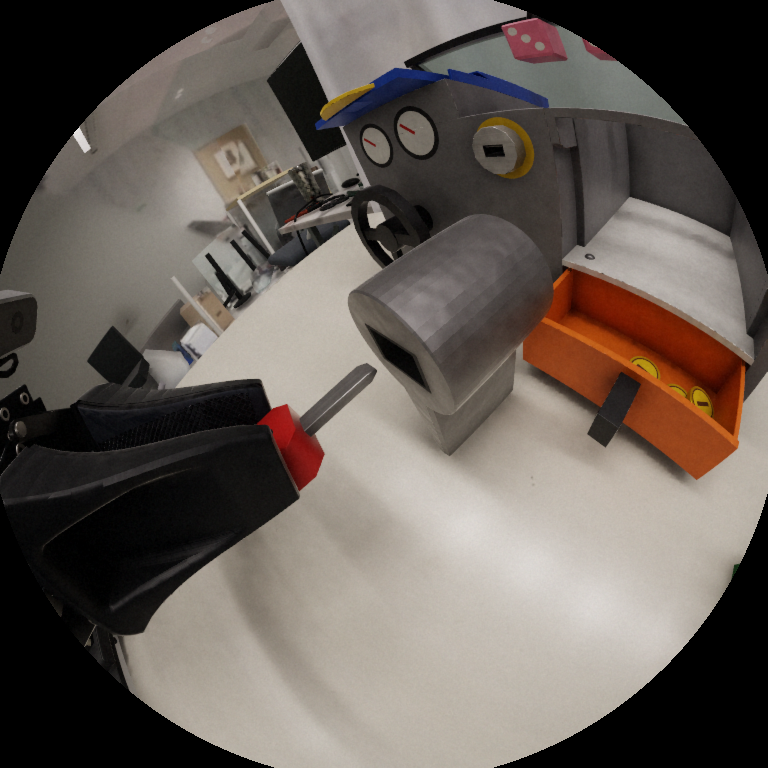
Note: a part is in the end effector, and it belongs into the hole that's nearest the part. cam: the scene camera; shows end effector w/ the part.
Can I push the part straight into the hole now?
No. Twist the part 14 degrees clockwise, as seen from its back end. Shift the part 2.5 mm toward the bottom of the picture. Then slide it straight in.
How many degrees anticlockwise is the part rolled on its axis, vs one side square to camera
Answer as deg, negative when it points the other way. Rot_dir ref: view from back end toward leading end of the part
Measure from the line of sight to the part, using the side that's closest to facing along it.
-28
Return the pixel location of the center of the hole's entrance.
(397, 357)
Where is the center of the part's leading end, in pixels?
(372, 366)
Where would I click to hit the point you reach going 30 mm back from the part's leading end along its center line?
(294, 436)
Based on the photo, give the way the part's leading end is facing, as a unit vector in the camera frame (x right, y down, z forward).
[0.73, -0.67, 0.13]
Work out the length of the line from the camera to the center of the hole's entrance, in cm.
8.0 cm
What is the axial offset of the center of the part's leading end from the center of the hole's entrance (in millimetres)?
7.3 mm
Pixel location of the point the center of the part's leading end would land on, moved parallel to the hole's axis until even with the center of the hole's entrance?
(391, 350)
